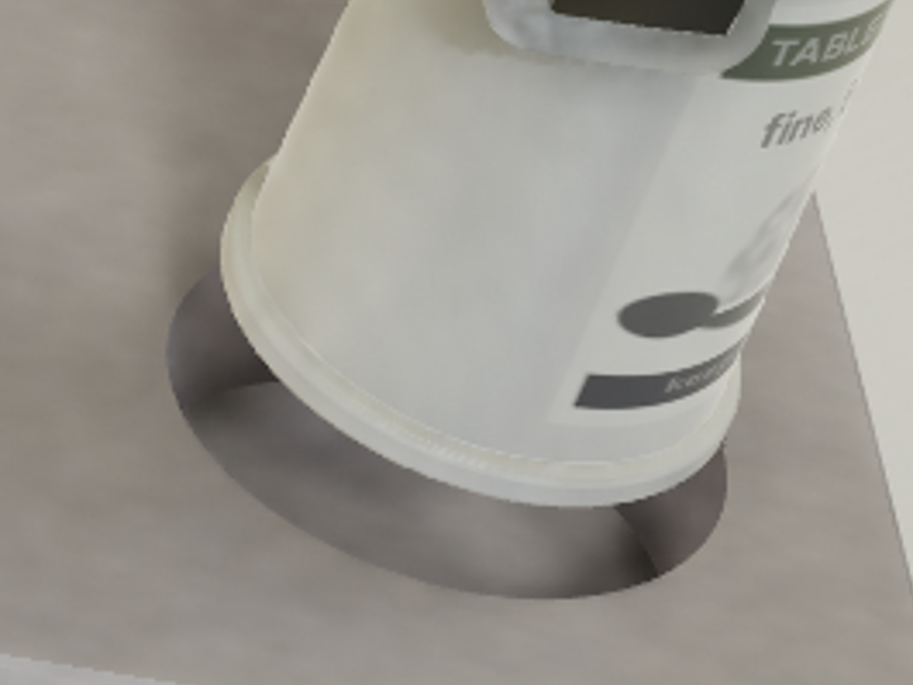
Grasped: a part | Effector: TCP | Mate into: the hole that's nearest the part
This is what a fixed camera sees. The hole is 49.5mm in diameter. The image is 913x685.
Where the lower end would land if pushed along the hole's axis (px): (446, 410)
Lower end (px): (476, 323)
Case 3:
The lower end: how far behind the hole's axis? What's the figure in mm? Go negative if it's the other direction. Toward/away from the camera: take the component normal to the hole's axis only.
-0.4
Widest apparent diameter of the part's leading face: 540 px
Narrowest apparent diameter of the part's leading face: 310 px
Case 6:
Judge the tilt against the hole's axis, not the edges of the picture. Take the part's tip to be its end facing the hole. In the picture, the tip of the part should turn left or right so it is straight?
right
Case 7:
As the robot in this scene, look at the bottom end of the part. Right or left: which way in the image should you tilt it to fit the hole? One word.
right
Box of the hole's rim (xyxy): [166, 234, 726, 599]
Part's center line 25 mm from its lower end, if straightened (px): (560, 81)
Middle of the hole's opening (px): (448, 408)
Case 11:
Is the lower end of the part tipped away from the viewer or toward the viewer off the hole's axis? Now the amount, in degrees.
Away, 2°
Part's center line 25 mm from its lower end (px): (578, 94)
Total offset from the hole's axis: 0.5 mm
